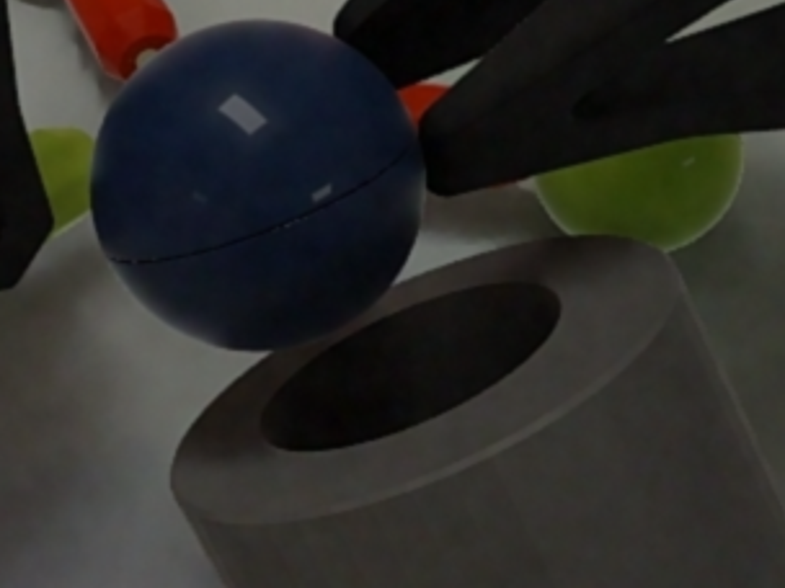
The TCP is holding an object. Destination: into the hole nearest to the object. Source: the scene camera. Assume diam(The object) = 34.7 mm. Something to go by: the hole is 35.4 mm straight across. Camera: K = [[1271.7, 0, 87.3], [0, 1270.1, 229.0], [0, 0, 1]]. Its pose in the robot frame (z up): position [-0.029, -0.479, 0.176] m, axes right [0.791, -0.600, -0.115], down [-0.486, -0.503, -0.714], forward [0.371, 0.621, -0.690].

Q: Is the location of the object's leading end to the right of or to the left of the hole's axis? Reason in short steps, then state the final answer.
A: Leading end at [312, 330], hole at [404, 362]
Gap along the axis ≈ 8.7 mm
Pushed straight in, it lands at [347, 399]
Its miss has a component of 67.5 px left
Scale that way ≈ 9.2 px/mm
Offset = 67.5 / 9.2 = 7.3 mm
Answer: left
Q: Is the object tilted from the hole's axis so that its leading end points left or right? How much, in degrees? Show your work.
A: Leading end at [312, 330]
30 mm back along its center line: [210, 75]
If it were straight, that would be at [185, 84]
The difference has a component of 27.3 px right
At about 9.71 px/mm, that's 27.3 / 9.71 = 2.8 mm
Its back end leans asin(2.8 / 30) = 5° that way, so its leading end points left
Answer: 5° left
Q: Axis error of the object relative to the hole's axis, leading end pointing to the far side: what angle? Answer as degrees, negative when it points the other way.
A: 4
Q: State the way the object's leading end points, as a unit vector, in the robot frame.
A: [-0.04, -0.54, -0.84]
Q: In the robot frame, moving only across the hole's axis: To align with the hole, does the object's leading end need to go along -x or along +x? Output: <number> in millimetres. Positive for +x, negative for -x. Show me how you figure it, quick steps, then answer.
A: Move right ≈ 7.3 mm, along [0.86, -0.39, 0.32]
Move to the far side ≈ 2.9 mm, along [0.51, 0.67, -0.54]
x: 7.3 × 0.86 + 2.9 × 0.51 = 7.8 mm
Answer: 7.8
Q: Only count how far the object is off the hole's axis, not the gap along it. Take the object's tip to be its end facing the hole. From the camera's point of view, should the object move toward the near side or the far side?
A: Toward the far side.
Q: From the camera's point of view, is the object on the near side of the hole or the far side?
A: The near side.
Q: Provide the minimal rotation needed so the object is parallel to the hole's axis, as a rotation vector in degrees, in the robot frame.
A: [-6, -2, 2]
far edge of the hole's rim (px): [378, 320]
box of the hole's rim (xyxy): [260, 282, 560, 451]
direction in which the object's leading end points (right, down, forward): [0.39, 0.89, 0.23]
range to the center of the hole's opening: 14.6 cm
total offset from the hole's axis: 7.9 mm
